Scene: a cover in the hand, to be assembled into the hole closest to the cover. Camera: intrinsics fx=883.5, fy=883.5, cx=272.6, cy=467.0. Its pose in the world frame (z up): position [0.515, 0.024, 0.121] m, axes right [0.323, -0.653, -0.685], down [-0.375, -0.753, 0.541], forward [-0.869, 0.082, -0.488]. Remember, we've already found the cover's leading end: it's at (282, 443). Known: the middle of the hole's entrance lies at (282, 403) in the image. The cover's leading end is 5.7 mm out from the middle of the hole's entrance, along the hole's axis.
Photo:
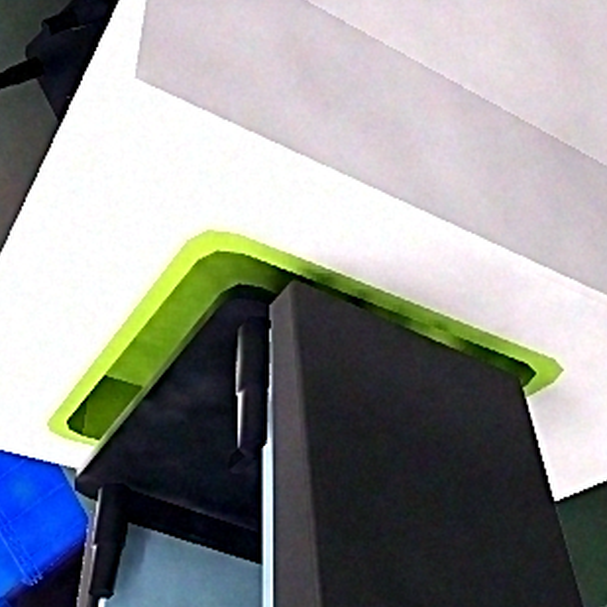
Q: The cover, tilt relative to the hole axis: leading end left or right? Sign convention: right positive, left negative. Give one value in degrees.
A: -0.8
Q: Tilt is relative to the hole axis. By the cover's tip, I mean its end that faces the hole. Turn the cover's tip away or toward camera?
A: toward
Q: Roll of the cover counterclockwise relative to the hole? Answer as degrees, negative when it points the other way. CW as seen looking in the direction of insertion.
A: -2.2
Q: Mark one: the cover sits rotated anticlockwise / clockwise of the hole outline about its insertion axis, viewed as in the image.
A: clockwise
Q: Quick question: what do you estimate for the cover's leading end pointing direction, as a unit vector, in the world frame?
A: [-0.17, 0.65, -0.74]
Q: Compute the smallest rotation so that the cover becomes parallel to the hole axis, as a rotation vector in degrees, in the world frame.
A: [2, -7, -7]
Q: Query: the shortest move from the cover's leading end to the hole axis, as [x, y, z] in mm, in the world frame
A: [-0.2, 0.1, 0.1]
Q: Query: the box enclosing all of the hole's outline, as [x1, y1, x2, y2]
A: [58, 240, 549, 500]
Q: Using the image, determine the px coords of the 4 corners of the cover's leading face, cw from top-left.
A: (235, 270), (523, 408), (311, 555), (69, 474)
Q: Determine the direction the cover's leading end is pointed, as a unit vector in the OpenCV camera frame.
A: [0.03, -0.83, 0.56]
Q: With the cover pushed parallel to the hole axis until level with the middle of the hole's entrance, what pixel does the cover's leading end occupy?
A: (283, 403)
